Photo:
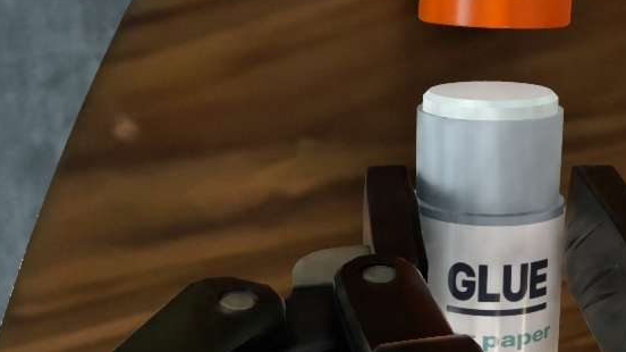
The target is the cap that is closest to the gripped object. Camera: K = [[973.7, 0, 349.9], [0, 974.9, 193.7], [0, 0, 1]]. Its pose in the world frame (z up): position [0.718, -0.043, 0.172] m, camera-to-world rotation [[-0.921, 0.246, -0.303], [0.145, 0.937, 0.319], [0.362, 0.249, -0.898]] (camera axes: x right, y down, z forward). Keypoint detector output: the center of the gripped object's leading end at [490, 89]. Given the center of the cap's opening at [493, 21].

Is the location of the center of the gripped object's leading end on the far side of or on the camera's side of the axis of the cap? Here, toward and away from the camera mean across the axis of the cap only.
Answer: Camera's side
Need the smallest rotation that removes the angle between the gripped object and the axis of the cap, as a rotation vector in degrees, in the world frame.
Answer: [-1, 0, -2]
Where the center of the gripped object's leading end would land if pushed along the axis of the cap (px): [494, 29]
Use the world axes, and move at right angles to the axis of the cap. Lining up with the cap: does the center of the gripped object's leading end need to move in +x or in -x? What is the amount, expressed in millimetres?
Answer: -x, 8.3 mm
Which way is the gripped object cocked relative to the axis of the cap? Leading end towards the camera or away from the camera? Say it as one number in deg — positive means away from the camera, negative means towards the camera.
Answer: -0.5
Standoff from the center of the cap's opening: 9.8 mm
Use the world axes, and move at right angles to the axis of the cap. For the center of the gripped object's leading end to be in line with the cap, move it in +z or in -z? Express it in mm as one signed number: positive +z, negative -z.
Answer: -15.1
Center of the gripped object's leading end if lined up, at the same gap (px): [490, 75]
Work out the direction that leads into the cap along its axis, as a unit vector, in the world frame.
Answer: [-0.18, -0.98, 0.00]
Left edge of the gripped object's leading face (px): [422, 88]
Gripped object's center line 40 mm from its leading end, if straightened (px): [475, 313]
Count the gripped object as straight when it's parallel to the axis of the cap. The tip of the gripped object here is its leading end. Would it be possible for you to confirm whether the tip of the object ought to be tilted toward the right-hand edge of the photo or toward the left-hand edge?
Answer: It ought to be tilted toward the right-hand edge.
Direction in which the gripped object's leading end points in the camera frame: [-0.01, -0.97, -0.26]
